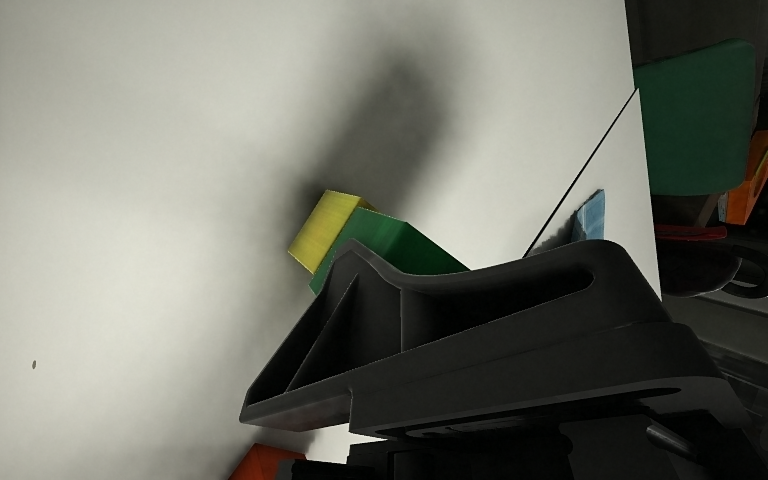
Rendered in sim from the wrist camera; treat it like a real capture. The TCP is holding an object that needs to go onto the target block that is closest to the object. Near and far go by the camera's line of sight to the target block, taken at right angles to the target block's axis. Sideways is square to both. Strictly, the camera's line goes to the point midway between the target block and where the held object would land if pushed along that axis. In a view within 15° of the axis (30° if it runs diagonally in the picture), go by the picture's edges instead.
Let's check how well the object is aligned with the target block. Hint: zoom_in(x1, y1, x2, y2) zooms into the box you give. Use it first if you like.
zoom_in(250, 180, 450, 380)
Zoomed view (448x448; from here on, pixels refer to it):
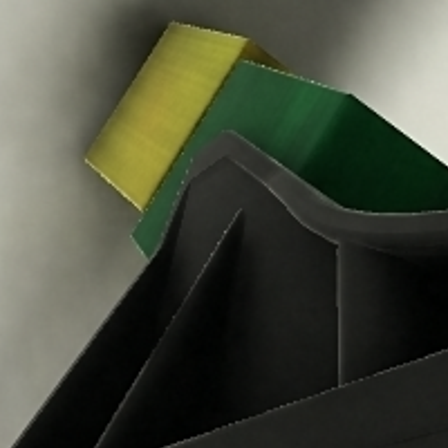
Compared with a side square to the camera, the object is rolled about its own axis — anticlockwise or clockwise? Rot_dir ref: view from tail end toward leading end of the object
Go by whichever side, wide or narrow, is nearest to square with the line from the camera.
Anticlockwise
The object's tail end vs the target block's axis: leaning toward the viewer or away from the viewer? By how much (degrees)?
Toward, 4 deg
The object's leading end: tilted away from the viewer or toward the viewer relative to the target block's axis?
Away
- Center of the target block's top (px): (266,168)
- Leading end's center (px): (262,191)
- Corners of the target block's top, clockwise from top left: (248,36), (371,132), (282,283), (139,211)
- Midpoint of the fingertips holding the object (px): (299,190)
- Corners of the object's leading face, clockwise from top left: (239,57), (375,152), (282,308), (128,236)
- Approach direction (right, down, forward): [-0.55, -0.22, 0.81]
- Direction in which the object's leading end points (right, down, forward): [-0.47, -0.22, 0.85]
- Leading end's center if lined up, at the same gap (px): (276,173)
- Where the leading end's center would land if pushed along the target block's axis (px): (252,185)
